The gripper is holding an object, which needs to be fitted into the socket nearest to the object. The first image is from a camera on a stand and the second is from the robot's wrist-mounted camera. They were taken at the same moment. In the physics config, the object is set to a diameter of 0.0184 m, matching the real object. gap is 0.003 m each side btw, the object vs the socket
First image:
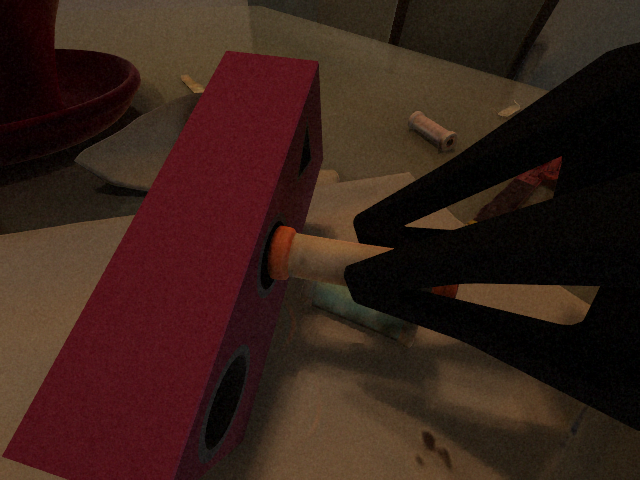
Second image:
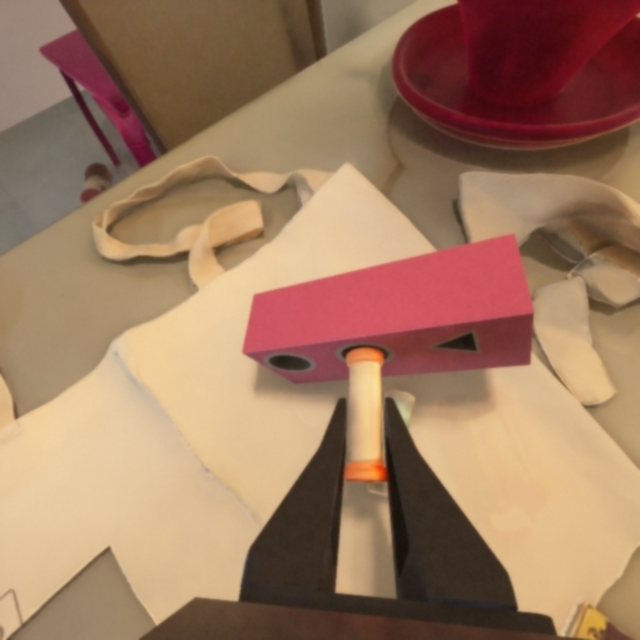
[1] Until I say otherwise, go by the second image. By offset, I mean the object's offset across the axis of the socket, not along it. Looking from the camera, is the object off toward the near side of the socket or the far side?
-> Near side
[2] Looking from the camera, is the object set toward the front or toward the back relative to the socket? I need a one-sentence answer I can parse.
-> It is set toward the front.
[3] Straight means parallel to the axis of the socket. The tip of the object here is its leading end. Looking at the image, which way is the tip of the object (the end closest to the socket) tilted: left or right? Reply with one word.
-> left
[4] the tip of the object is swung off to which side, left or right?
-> left
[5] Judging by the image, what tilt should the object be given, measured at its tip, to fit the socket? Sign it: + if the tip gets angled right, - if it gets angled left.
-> 1.5°
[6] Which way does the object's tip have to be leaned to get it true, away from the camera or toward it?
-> Toward
